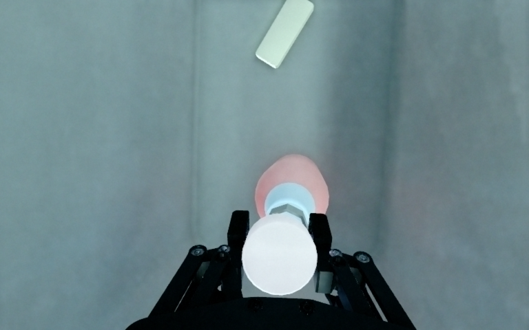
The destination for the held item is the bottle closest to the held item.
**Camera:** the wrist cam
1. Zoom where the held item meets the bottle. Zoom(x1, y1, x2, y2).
zoom(220, 180, 360, 320)
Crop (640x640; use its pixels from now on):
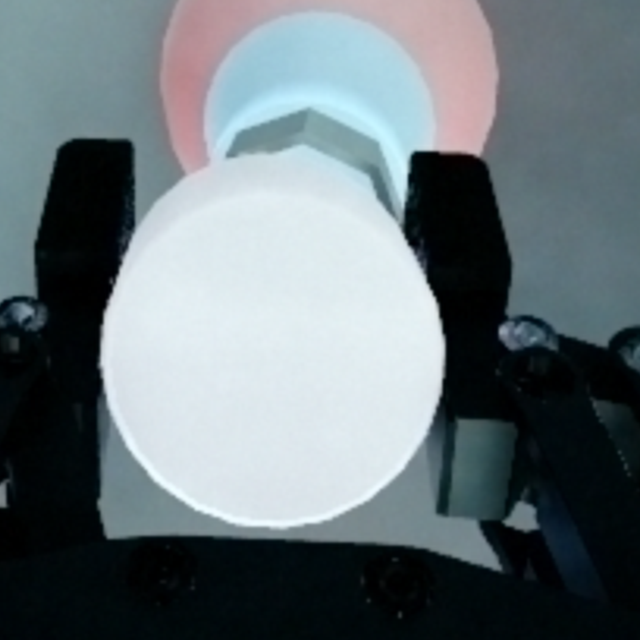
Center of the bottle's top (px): (298, 237)
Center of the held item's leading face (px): (268, 306)
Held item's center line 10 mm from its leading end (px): (270, 336)
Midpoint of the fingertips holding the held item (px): (268, 230)
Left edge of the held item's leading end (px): (119, 275)
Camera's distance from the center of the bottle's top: 16.0 cm
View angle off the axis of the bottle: 18 degrees
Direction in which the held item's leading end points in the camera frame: [0.03, 0.01, 1.00]
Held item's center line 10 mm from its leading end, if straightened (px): (260, 345)
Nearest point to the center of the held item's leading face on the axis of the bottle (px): (284, 311)
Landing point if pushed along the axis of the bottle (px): (284, 232)

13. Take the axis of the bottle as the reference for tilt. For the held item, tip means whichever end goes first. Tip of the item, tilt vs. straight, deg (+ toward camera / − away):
-6°

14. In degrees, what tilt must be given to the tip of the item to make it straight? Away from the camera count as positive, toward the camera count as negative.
-6°

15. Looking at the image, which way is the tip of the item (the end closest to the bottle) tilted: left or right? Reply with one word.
left

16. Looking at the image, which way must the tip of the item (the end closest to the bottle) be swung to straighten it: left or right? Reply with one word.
right
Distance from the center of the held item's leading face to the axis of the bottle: 2 mm
